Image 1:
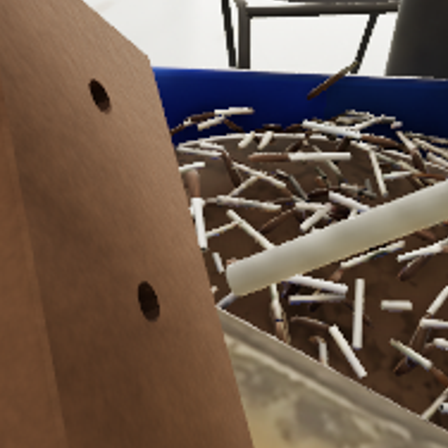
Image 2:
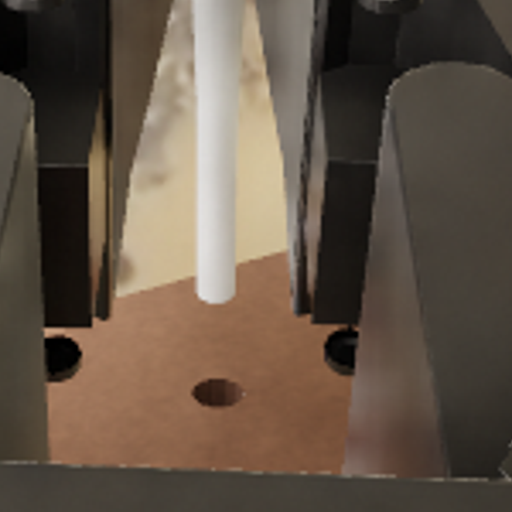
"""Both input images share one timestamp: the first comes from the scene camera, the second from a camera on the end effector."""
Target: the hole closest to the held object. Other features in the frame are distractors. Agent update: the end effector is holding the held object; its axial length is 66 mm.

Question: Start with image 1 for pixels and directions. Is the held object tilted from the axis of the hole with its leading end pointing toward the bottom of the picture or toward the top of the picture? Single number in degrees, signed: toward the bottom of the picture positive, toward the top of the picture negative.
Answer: +1
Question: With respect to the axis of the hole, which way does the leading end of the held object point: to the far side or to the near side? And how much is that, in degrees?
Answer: 2° to the far side
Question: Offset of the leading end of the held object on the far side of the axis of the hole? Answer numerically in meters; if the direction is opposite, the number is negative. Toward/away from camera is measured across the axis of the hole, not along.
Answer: +0.0020
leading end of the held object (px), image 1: (233, 281)
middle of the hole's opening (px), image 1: (148, 301)
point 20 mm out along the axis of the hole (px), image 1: (276, 256)
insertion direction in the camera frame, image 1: [-0.90, 0.35, 0.26]
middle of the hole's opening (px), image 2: (218, 392)
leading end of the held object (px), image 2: (216, 292)
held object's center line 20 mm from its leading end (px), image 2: (217, 141)
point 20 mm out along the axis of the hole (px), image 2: (219, 245)
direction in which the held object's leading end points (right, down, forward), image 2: [0.00, 0.93, 0.37]
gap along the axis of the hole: 0.0123 m
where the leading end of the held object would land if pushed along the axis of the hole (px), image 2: (215, 381)
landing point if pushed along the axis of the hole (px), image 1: (157, 307)
